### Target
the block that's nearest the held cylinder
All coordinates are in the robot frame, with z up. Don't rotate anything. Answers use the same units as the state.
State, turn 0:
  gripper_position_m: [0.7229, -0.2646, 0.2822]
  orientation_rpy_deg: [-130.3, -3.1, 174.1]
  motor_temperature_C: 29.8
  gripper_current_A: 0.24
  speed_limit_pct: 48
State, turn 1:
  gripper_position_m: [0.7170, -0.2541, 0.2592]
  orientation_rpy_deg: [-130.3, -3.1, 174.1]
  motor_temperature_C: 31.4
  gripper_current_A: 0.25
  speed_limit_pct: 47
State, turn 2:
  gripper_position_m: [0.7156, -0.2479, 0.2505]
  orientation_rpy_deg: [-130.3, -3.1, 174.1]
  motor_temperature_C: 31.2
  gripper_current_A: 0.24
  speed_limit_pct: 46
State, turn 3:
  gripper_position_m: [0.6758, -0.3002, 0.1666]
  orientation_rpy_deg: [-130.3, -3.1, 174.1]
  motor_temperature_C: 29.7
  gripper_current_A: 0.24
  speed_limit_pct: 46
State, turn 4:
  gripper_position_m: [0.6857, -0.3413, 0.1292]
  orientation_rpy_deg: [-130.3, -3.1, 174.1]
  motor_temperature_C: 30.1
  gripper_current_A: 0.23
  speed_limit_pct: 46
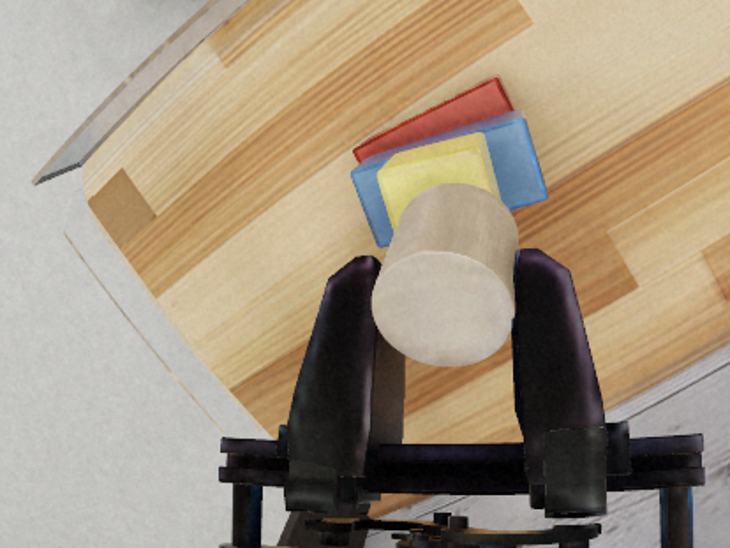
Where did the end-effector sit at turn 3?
[0.6758, -0.3002, 0.1666]
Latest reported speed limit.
46%
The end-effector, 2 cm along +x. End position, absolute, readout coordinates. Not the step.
[0.7057, -0.3413, 0.1292]
